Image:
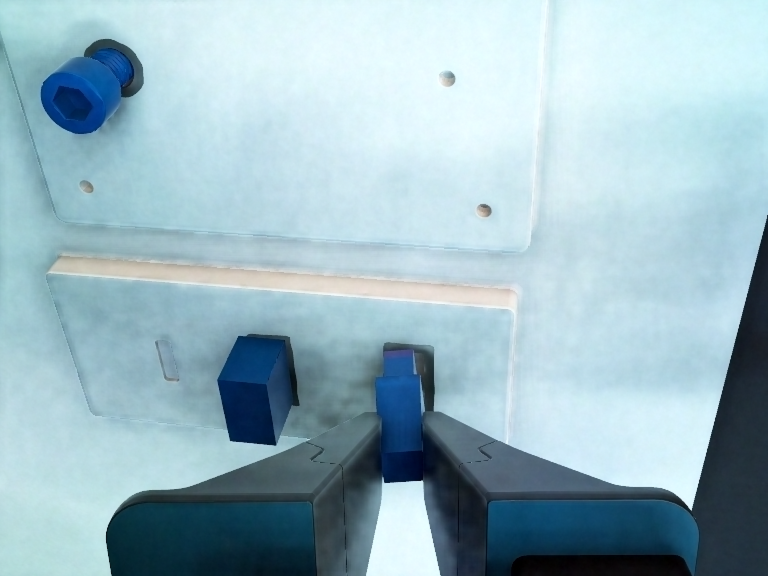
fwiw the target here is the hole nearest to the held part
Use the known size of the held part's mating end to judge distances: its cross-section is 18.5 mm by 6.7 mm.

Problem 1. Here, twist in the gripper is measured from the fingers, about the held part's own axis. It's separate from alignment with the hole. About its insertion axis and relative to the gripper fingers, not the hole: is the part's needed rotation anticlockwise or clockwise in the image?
clockwise
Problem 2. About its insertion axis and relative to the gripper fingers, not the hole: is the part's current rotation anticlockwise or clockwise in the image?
anticlockwise
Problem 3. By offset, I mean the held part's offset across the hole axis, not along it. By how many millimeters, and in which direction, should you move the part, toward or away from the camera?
10.0 mm away from the camera
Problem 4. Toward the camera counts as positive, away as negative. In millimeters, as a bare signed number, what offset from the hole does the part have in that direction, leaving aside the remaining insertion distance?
10.0
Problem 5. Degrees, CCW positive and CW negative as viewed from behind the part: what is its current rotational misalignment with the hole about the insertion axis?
4°
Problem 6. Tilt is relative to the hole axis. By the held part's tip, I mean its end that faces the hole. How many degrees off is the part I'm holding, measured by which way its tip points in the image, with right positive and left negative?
-9°
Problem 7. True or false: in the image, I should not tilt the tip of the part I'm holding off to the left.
True
